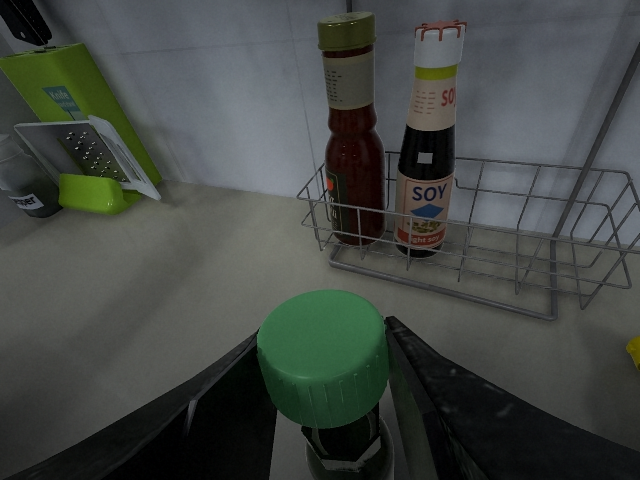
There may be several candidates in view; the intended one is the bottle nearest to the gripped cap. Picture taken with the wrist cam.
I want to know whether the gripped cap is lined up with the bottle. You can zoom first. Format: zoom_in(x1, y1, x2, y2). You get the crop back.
zoom_in(200, 200, 480, 480)
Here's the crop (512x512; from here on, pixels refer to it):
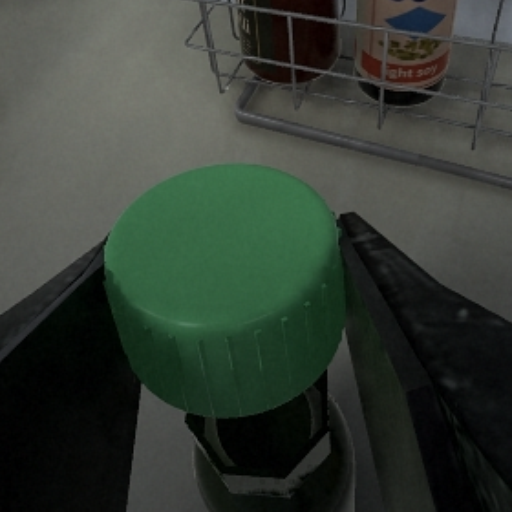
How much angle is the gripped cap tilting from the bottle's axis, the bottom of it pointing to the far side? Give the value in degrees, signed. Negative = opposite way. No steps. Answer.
-15.1
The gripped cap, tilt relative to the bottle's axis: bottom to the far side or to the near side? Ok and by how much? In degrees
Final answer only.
Near side, 15.1°
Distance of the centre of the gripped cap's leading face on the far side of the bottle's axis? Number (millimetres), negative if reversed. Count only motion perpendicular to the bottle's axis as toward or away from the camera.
0.2
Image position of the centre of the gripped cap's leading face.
(232, 311)
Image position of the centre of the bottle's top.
(257, 393)
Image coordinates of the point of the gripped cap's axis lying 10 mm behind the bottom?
(224, 267)
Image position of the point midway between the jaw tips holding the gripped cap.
(226, 219)
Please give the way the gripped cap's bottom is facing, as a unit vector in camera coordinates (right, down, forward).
[0.13, 0.89, 0.44]
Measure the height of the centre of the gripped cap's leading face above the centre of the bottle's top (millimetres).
36.9 mm
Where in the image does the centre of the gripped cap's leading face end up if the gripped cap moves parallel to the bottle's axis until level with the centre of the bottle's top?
(255, 393)
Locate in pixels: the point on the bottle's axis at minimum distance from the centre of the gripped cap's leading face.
(235, 311)
